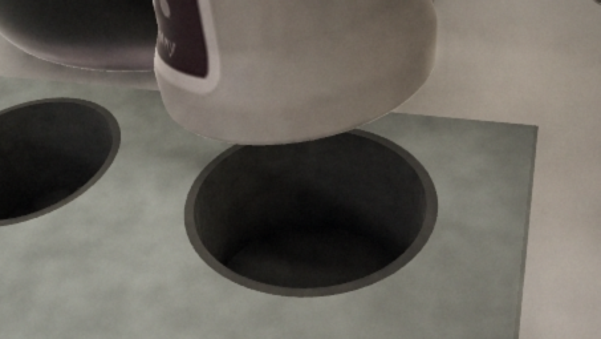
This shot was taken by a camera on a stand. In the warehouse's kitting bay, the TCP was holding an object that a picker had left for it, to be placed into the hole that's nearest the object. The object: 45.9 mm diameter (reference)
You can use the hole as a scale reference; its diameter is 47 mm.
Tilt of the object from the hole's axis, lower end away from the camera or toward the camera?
Toward

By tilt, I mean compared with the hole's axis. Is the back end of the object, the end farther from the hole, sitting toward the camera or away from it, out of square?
Away from it

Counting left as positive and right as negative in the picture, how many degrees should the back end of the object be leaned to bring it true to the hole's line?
-3°

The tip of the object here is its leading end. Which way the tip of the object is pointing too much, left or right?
It points too much to the right.

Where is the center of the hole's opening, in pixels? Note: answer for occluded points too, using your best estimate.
x=305, y=199

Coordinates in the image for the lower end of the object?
x=292, y=72

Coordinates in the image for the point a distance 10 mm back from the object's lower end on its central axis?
x=286, y=16

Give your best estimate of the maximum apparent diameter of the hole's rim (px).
234

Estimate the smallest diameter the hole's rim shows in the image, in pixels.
157

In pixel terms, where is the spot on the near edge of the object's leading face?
x=294, y=147

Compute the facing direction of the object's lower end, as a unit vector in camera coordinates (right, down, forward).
[0.23, 0.74, 0.64]

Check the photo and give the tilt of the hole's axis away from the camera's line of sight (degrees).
47

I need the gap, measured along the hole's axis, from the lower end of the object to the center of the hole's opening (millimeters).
30.0

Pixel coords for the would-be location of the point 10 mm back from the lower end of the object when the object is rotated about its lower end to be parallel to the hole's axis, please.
x=290, y=17

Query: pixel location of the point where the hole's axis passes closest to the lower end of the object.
x=300, y=71

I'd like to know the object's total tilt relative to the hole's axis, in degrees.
6
